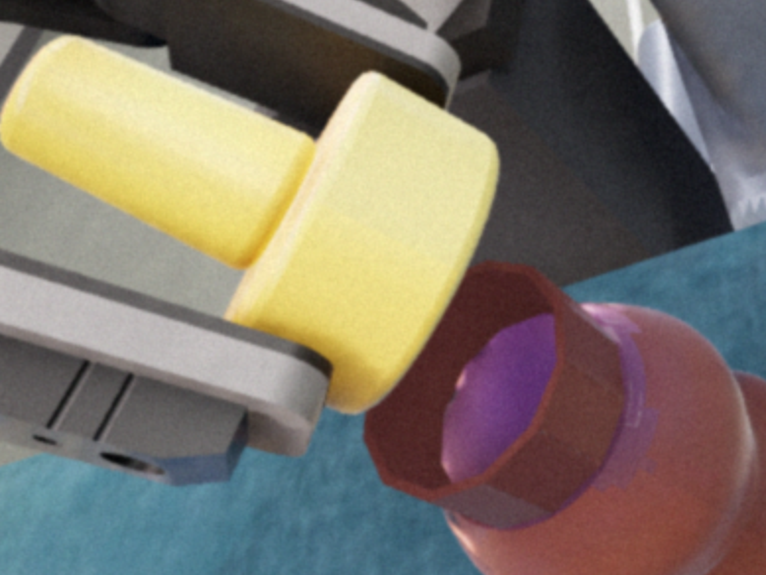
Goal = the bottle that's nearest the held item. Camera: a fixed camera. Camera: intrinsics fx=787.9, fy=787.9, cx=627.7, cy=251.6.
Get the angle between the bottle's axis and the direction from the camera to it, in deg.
48
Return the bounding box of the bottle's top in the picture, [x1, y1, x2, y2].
[362, 261, 565, 498]
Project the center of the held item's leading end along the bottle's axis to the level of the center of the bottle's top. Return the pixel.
[472, 307]
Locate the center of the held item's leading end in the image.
[424, 274]
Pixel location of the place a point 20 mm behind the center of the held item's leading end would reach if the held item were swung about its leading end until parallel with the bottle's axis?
[309, 194]
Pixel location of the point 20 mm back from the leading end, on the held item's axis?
[280, 205]
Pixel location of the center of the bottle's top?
[459, 371]
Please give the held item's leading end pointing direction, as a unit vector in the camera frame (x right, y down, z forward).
[0.80, 0.44, 0.41]
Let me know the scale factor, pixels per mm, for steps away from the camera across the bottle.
4.9
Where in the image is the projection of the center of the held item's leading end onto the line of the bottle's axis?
[408, 341]
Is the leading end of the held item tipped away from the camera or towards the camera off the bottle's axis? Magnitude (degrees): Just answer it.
24° towards
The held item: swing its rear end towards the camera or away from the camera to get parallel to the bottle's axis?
towards
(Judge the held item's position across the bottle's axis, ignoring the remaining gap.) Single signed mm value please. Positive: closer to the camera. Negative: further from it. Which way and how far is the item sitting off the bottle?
-5
